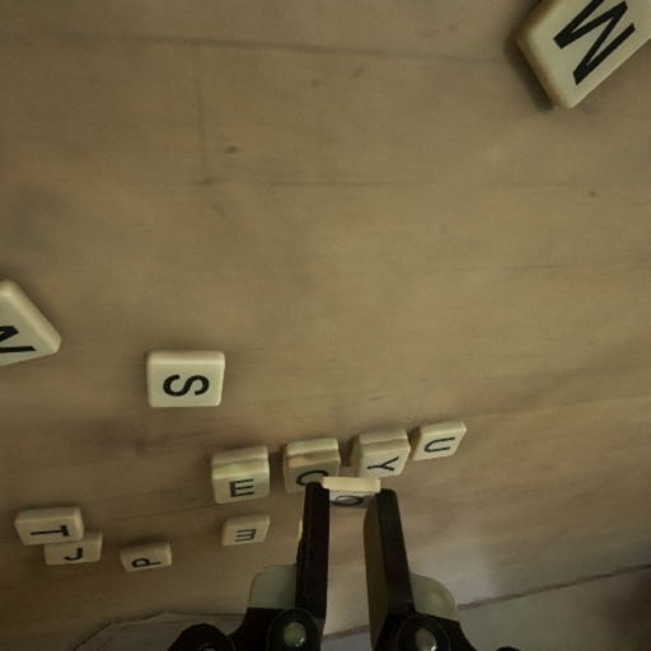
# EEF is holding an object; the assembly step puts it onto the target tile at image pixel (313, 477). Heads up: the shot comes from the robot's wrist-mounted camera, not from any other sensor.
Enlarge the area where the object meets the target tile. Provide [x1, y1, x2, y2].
[240, 370, 420, 550]
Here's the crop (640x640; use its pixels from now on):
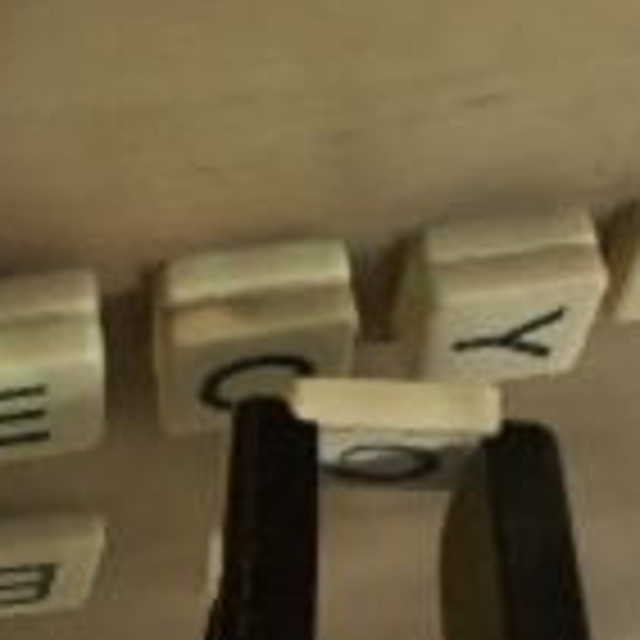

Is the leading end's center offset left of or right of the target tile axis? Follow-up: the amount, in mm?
Right, 10.7 mm

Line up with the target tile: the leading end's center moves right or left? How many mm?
Left, 10.7 mm

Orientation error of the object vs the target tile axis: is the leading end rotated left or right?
Right

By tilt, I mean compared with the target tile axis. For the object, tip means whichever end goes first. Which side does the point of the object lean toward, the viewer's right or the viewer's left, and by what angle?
The viewer's right, 13°

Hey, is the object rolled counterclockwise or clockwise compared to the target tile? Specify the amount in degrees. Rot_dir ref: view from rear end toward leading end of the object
Counterclockwise, 2°

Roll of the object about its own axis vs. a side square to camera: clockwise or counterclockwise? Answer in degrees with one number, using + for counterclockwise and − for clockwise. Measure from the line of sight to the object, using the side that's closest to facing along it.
-6

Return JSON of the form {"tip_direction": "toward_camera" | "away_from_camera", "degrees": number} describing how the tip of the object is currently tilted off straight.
{"tip_direction": "toward_camera", "degrees": 7}

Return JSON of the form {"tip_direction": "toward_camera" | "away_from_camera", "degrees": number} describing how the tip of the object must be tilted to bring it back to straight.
{"tip_direction": "away_from_camera", "degrees": 7}

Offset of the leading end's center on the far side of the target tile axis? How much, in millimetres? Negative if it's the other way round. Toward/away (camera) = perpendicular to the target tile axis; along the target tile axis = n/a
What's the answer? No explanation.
-6.8

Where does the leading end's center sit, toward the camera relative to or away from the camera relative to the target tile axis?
Toward
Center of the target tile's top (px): (259, 381)
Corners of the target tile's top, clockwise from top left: (165, 347), (363, 318), (343, 412), (161, 440)
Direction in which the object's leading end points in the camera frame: [0.02, -0.79, 0.61]
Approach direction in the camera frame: [-0.20, -0.68, 0.70]
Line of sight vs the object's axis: 72°
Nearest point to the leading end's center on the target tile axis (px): (277, 471)
